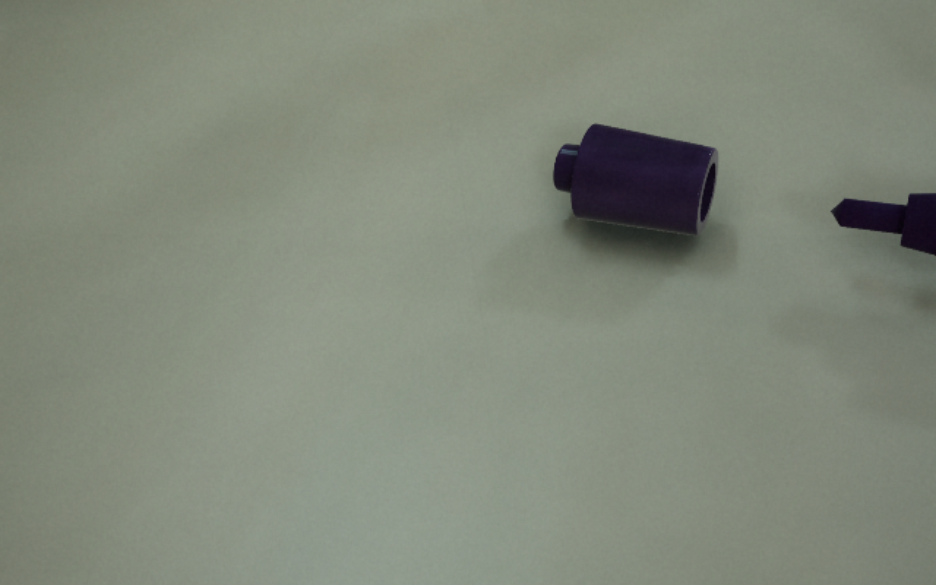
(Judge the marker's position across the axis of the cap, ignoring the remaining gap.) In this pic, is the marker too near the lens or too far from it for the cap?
Too near
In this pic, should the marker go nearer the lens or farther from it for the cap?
Farther
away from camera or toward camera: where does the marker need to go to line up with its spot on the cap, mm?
away from camera, 3 mm
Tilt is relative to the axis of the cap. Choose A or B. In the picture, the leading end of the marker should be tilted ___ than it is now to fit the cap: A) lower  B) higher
B
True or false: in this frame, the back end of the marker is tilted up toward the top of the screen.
True
